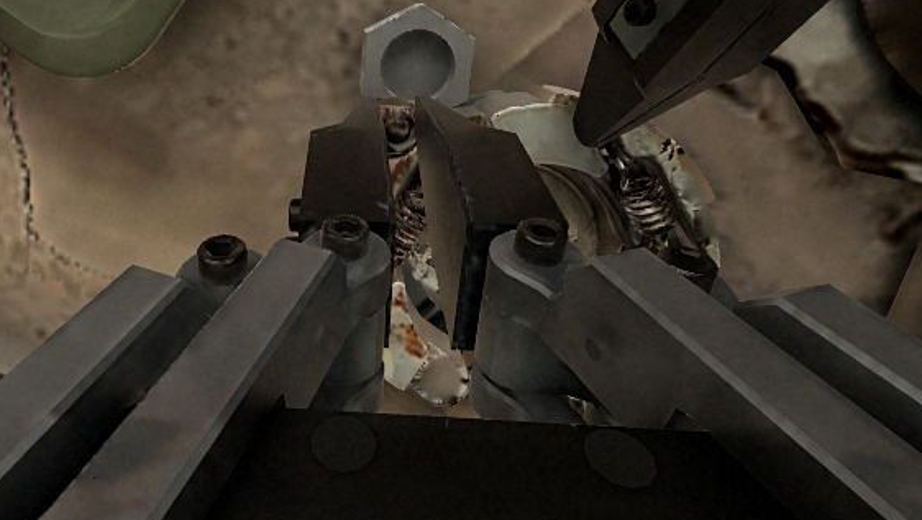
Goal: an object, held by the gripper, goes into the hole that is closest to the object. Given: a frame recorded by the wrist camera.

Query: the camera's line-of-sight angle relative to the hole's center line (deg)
9 degrees

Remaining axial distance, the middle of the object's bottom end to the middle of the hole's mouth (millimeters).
Can't tell exactly from nearly end-on: about 14 to 31 mm. A side view would help.

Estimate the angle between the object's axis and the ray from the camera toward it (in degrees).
10 degrees

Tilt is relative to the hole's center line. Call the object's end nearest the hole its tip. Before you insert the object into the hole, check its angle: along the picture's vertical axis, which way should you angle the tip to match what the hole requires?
Up

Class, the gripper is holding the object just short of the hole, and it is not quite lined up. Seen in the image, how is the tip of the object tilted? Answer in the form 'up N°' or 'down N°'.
down 7°

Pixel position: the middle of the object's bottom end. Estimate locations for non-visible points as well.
[390, 127]

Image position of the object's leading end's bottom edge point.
[389, 159]

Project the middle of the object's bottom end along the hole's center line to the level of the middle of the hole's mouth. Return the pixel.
[384, 113]

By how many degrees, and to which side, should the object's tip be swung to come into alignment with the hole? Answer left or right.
4 degrees, right

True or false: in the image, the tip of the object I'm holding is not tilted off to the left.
False

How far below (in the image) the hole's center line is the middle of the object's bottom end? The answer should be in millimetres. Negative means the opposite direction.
11.9
